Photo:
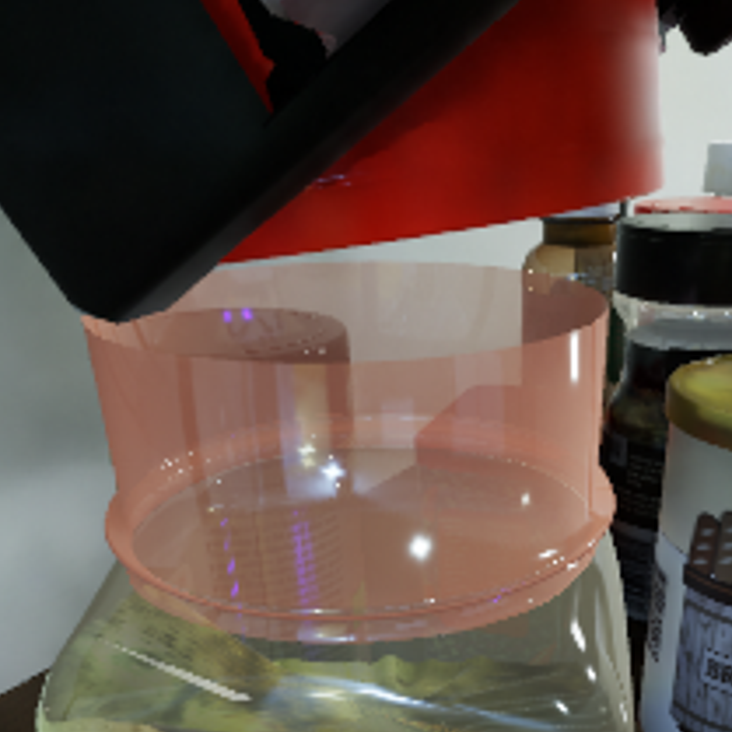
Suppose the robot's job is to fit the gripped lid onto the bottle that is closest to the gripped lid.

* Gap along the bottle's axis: 24 mm
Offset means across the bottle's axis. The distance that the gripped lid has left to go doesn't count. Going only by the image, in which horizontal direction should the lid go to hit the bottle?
Leftward
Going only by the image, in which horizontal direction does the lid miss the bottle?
Rightward
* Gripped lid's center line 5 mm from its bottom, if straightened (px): [371, 170]
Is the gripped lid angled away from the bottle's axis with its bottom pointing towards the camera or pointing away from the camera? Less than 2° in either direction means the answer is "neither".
Towards
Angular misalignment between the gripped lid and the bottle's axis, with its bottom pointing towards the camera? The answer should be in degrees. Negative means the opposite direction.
4
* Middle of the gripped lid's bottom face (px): [374, 227]
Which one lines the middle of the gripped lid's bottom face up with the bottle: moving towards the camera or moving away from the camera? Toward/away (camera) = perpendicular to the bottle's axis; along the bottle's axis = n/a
Towards
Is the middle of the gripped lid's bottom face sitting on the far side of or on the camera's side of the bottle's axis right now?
Far side
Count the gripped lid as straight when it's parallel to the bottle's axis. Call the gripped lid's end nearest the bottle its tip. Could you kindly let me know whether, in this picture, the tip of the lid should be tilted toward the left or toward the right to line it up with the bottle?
The tip should be tilted toward the left.
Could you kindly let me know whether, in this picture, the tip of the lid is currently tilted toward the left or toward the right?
The tip is tilted toward the right.
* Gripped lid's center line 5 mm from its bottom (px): [365, 171]
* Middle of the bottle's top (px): [365, 482]
